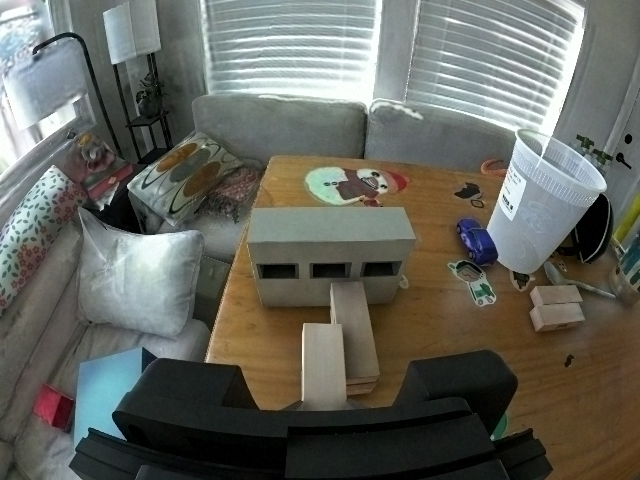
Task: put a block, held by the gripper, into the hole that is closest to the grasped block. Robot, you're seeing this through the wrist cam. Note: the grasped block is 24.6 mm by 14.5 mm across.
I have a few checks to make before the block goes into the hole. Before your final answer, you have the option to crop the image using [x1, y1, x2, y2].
[230, 220, 460, 450]
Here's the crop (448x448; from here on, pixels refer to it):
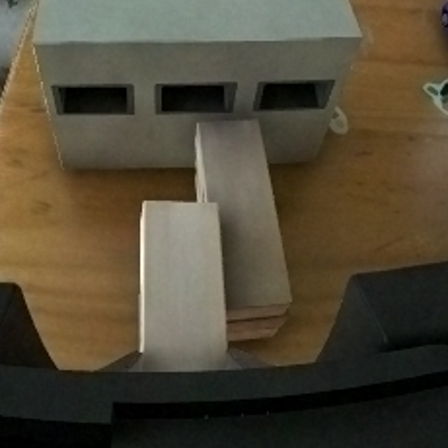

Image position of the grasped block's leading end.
[178, 210]

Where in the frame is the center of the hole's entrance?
[195, 98]

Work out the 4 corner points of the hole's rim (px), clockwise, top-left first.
[161, 86], [230, 84], [226, 110], [161, 111]

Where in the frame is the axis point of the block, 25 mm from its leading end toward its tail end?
[180, 280]

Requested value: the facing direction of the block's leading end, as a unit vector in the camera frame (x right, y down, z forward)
[-0.02, -0.71, 0.71]

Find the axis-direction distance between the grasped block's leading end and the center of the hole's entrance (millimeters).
48

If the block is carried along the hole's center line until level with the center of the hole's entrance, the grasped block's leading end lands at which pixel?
[172, 99]

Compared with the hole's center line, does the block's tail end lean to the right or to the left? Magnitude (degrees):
2° left

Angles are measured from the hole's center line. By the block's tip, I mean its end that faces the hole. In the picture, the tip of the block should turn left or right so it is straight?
left

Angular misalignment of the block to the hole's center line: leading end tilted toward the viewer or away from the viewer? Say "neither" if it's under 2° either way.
neither

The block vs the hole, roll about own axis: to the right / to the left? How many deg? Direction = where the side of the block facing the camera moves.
5° right

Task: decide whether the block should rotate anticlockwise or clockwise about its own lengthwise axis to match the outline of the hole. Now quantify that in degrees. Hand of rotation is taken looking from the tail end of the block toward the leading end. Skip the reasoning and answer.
5° anticlockwise
